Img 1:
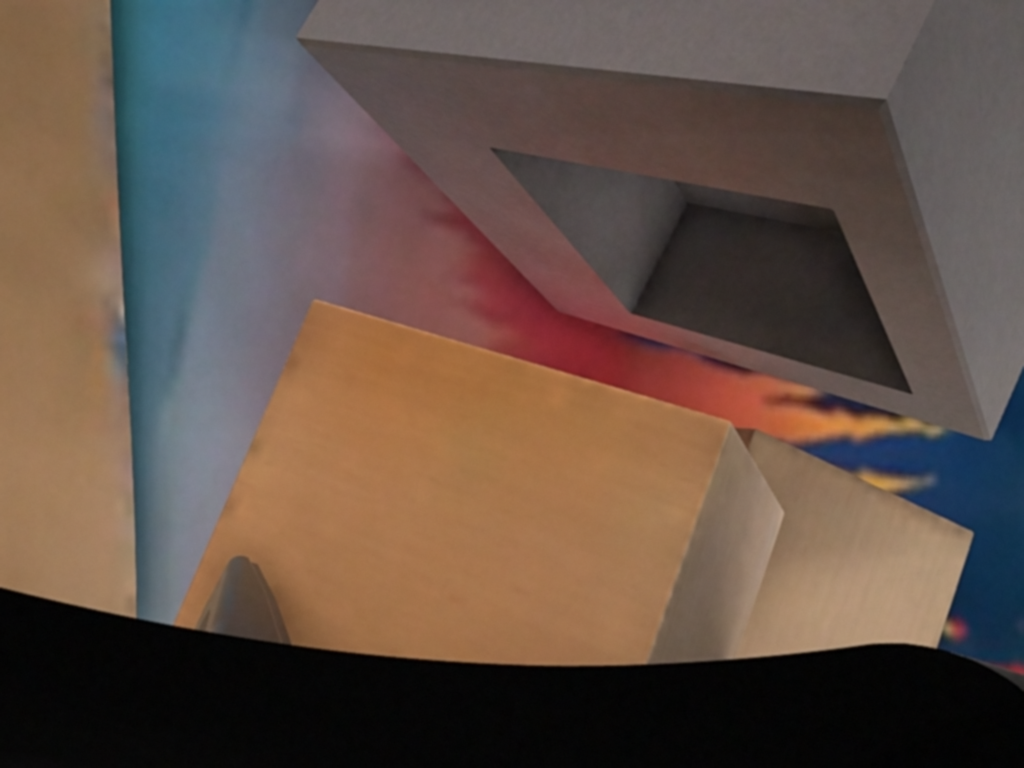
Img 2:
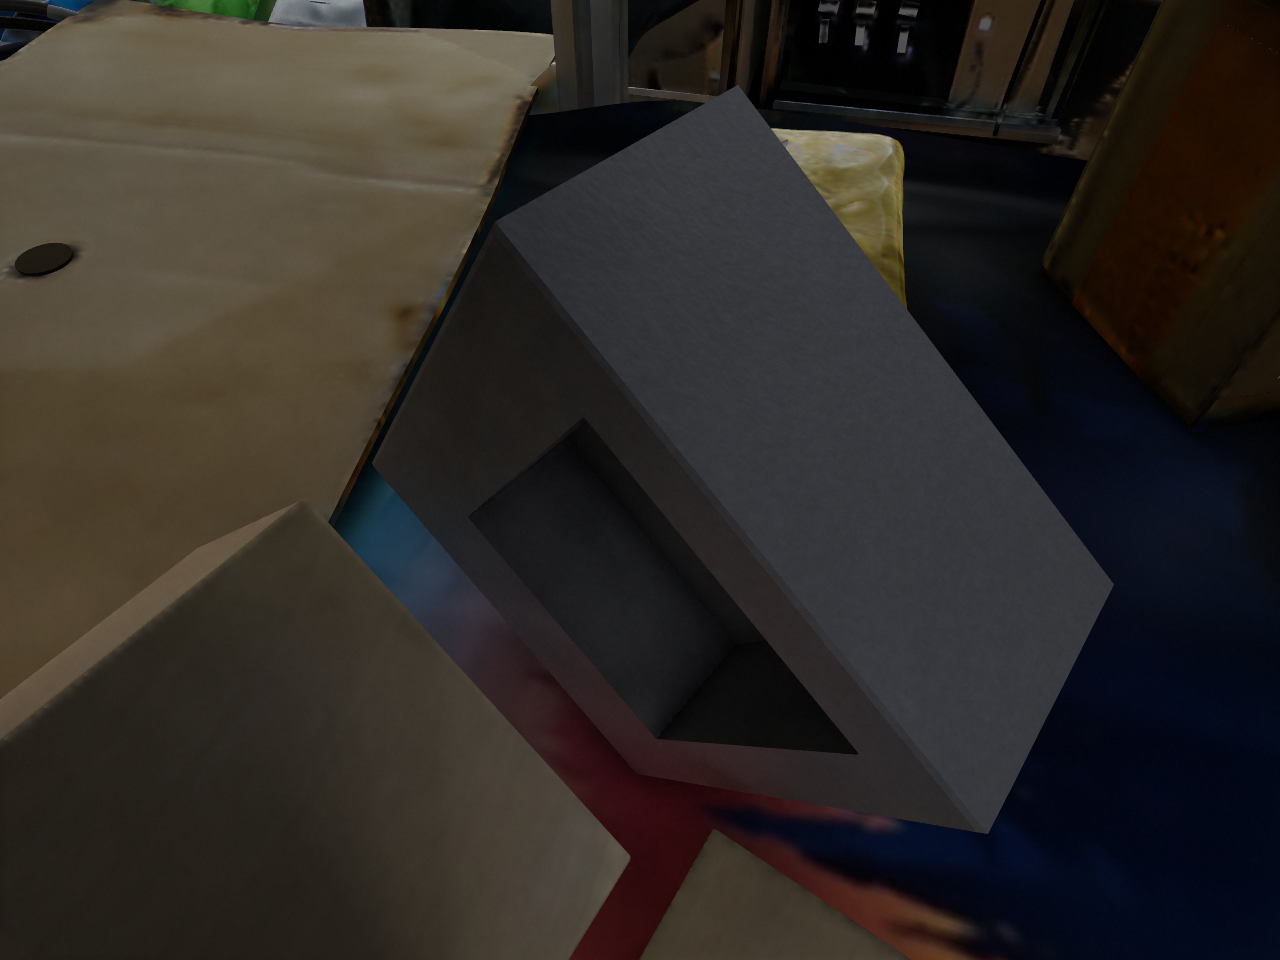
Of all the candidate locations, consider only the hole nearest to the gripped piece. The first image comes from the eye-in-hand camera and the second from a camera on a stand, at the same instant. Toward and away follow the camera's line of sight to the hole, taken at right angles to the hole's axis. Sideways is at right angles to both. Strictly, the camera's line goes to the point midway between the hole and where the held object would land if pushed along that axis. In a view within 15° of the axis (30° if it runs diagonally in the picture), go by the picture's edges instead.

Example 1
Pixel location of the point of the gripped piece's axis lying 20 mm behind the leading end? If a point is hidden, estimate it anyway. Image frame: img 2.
(273, 802)
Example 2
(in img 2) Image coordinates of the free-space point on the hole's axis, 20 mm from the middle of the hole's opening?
(544, 700)
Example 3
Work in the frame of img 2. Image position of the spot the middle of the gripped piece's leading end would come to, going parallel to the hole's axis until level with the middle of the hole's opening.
(560, 529)
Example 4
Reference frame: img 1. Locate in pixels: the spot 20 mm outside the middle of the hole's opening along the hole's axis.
(654, 376)
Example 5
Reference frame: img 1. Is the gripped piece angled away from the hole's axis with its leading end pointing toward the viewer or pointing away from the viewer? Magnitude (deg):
1 degree toward
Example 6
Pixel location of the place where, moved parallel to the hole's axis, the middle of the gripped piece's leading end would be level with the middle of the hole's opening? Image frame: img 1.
(672, 217)
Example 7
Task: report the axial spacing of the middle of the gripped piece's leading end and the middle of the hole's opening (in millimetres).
35
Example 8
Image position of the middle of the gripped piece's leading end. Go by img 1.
(570, 414)
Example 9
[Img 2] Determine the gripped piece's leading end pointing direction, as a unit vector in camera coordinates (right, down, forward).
[0.55, -0.62, 0.56]
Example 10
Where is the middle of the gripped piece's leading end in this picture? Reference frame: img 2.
(388, 681)
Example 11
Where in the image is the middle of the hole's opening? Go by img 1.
(706, 274)
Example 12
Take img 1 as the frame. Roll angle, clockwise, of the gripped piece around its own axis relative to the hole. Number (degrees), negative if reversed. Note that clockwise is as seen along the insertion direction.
12
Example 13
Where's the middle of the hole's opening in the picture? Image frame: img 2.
(627, 614)
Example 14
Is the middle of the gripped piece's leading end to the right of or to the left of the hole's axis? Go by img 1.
left
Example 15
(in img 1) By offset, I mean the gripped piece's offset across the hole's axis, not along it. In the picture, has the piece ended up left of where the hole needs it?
Yes
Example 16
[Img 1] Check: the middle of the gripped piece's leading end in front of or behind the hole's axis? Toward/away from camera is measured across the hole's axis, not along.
in front
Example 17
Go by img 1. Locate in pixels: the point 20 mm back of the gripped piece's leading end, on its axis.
(522, 540)
